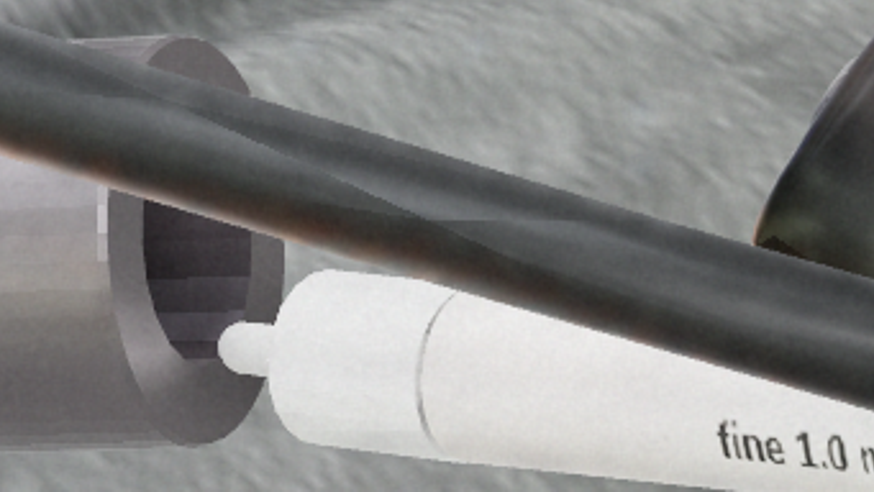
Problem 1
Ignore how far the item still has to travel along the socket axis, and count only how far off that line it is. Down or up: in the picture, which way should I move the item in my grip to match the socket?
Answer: up
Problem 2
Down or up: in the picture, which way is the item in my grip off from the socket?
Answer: down
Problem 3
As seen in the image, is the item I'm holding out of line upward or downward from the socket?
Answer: downward
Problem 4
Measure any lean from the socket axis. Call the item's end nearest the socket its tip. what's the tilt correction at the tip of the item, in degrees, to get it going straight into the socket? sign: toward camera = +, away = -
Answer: +14.0°
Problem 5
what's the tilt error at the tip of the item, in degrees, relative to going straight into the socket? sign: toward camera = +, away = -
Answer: -14.0°
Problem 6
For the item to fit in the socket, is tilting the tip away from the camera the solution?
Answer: No
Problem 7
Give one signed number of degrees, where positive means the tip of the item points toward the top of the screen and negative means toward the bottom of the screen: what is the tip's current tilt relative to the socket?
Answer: 6.7
